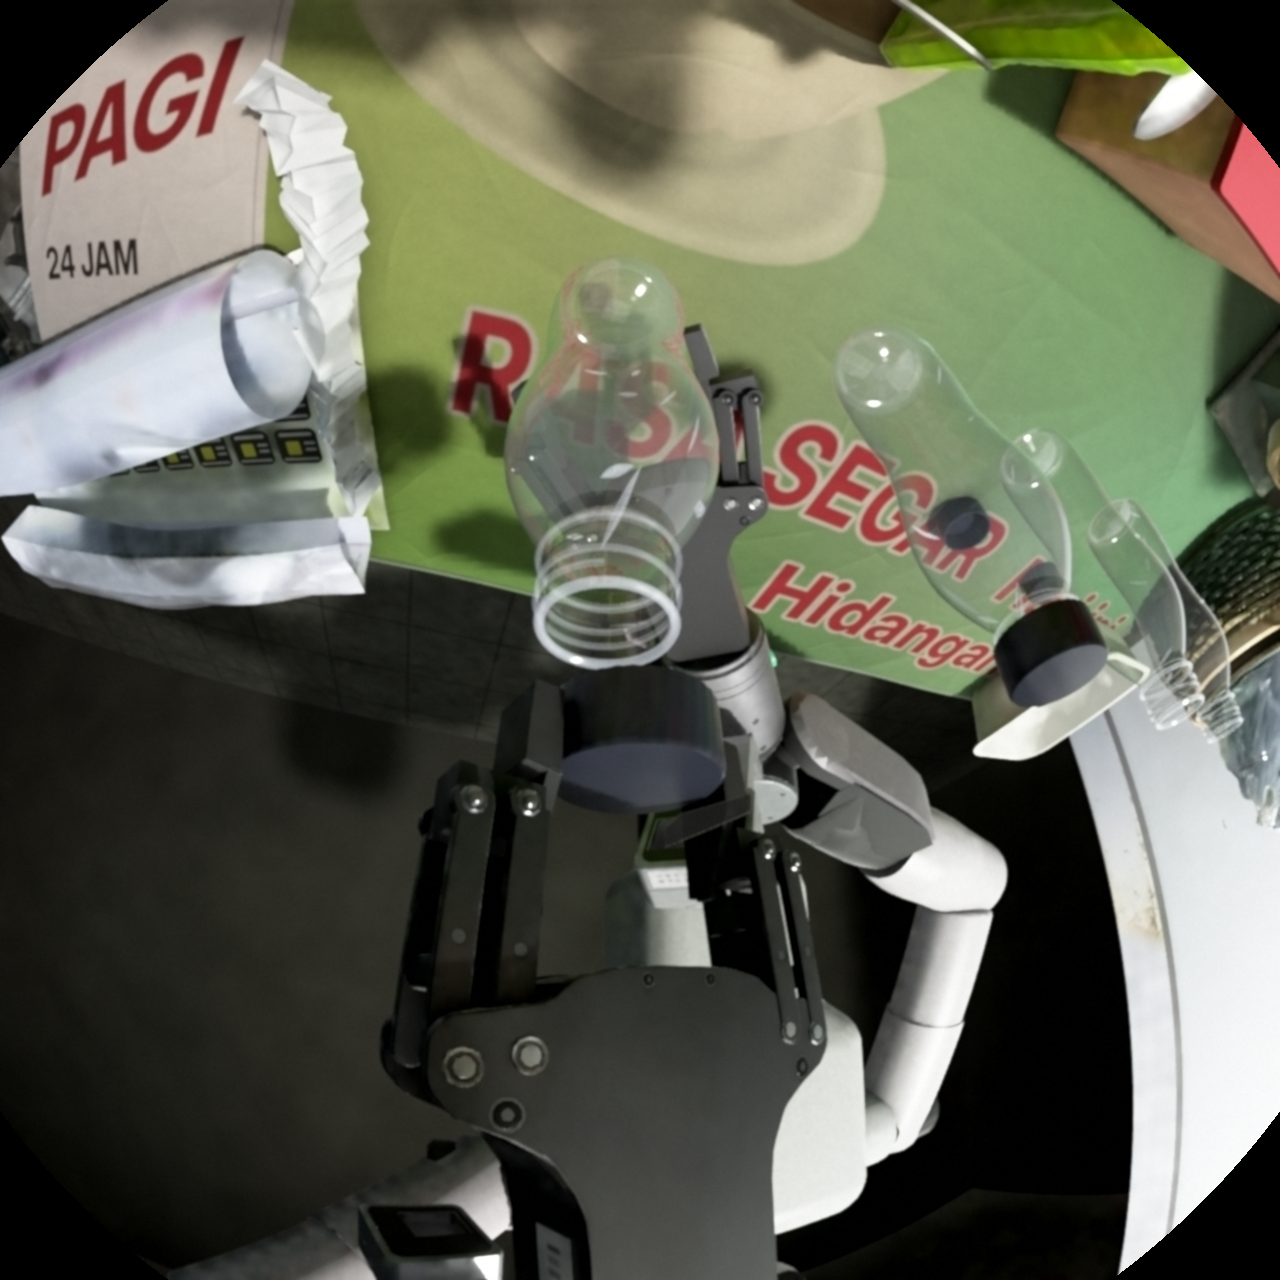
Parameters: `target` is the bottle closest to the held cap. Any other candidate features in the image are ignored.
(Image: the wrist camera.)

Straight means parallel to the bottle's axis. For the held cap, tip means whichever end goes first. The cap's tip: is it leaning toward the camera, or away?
away

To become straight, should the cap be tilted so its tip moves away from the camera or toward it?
It should be tilted so its tip moves toward the camera.

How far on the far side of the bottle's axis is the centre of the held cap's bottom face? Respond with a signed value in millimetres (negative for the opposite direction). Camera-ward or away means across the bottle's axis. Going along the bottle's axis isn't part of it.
15.2

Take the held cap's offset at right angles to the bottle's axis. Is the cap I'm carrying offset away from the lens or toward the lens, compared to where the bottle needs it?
It's offset away from the lens.

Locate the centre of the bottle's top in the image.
(606, 631)

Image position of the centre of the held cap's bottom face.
(633, 714)

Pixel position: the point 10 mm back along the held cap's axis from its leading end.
(634, 752)

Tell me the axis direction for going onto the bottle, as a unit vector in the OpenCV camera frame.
[-0.01, -0.81, 0.59]

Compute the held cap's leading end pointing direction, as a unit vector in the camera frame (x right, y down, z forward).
[-0.03, -0.78, 0.63]

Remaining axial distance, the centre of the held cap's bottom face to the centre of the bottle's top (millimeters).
13.0 mm

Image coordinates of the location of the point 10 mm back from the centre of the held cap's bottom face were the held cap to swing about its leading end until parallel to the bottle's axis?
(633, 753)

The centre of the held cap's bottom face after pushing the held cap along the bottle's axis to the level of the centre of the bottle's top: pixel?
(632, 668)
